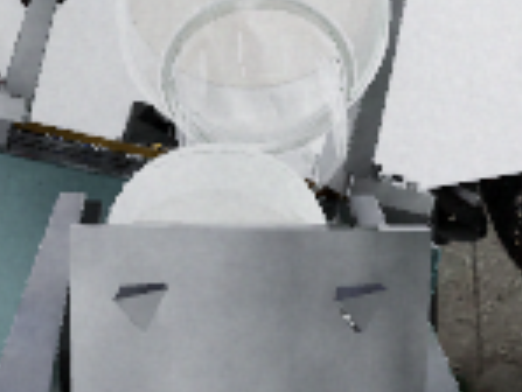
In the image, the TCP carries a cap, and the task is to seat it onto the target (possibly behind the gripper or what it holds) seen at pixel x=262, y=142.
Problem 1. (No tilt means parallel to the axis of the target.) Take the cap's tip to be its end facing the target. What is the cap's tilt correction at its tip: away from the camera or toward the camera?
The tip needs 13° toward the camera.
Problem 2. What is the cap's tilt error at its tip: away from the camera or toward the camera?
The tip is off by 13° away from the camera.
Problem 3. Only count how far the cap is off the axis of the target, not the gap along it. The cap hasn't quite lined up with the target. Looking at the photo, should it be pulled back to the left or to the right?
It should be pulled back to the right.
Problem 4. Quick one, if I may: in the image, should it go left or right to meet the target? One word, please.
right
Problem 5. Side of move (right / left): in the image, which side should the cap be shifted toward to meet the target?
Right
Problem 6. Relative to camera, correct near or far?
Near
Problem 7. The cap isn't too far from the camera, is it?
Yes, it is.
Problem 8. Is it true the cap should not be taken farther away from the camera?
Yes
